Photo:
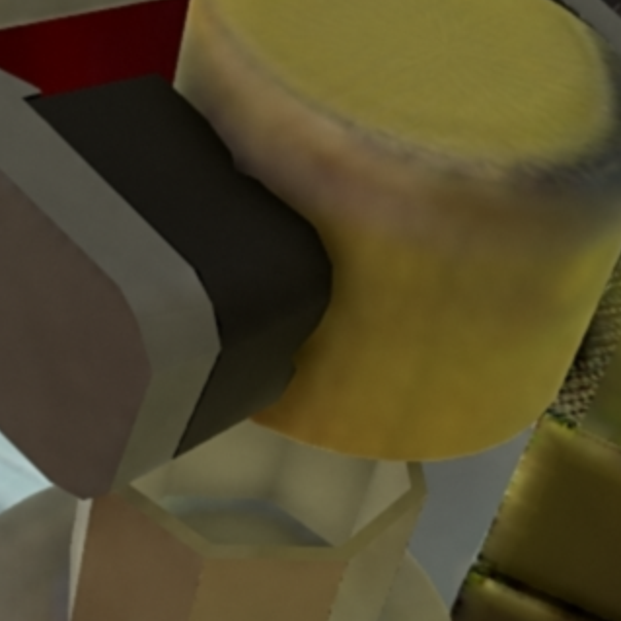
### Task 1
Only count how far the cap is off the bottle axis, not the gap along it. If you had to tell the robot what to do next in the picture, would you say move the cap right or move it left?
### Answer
I'd say move it left.
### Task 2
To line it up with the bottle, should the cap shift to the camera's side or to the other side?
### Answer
the camera's side
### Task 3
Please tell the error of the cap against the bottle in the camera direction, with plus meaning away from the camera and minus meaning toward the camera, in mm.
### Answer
+2 mm
